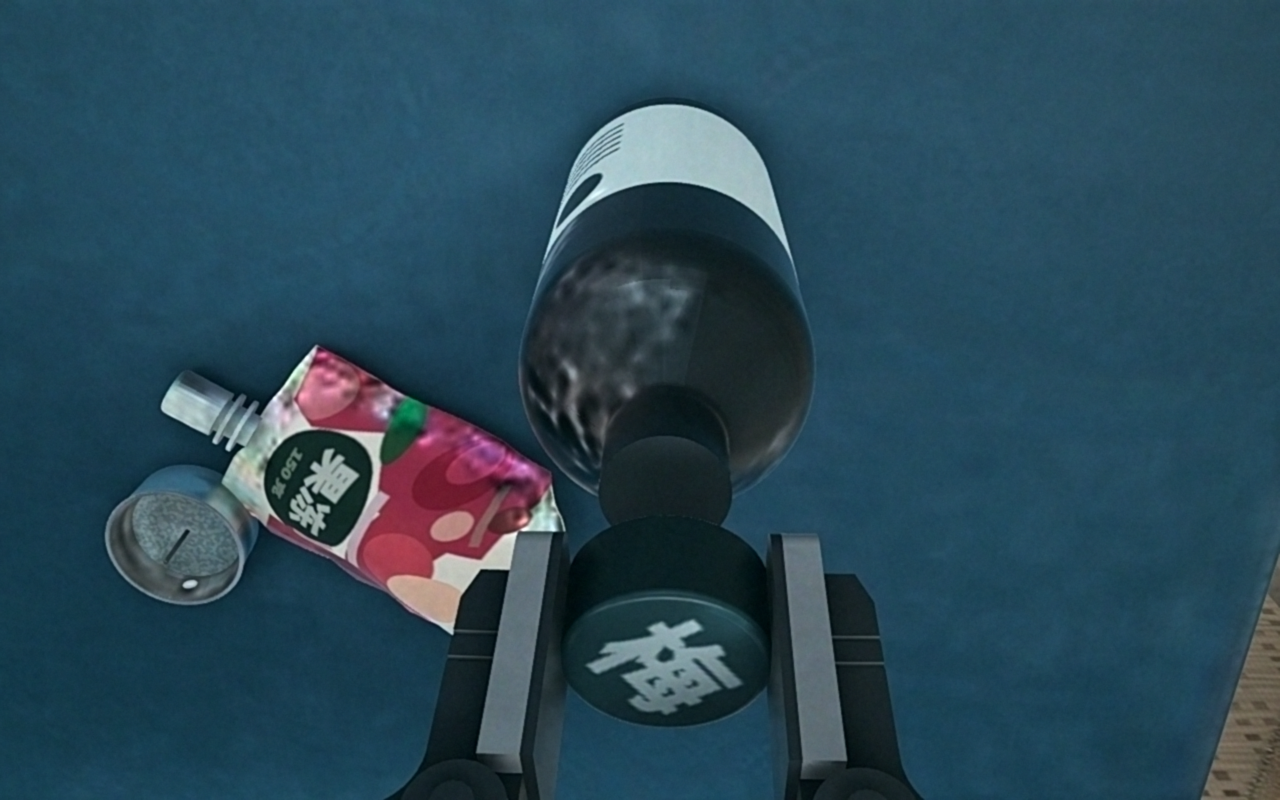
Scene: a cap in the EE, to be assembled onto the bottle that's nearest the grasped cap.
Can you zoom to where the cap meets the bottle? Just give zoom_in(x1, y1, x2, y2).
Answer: zoom_in(390, 320, 860, 790)
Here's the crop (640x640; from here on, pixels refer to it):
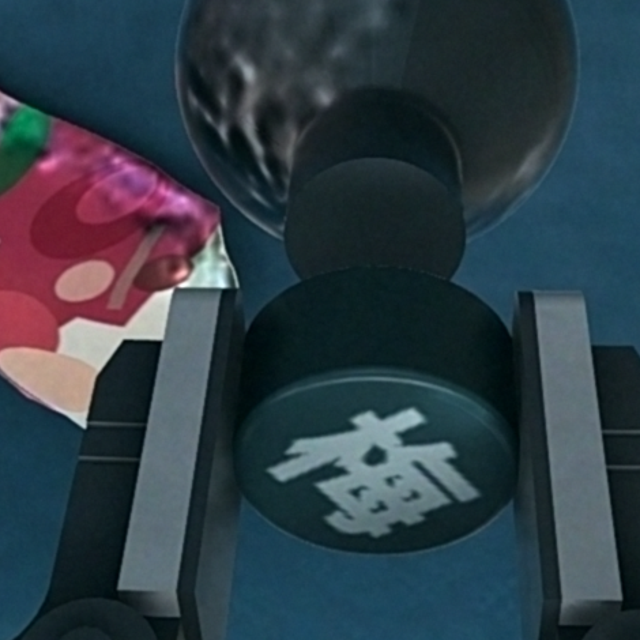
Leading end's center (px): (378, 361)
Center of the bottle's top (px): (375, 237)
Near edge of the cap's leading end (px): (379, 264)
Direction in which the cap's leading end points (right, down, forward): [0.04, -0.63, 0.78]
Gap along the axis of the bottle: 35.0 mm
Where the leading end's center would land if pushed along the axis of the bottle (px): (380, 198)
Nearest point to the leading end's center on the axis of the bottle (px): (372, 405)

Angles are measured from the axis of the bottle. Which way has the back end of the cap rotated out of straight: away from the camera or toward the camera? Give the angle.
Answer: Away from the camera, 11.7°

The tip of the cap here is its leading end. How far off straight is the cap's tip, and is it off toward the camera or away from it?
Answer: 11.7°, toward the camera

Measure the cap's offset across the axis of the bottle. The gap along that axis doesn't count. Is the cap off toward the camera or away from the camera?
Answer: toward the camera

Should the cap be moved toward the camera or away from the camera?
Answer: away from the camera
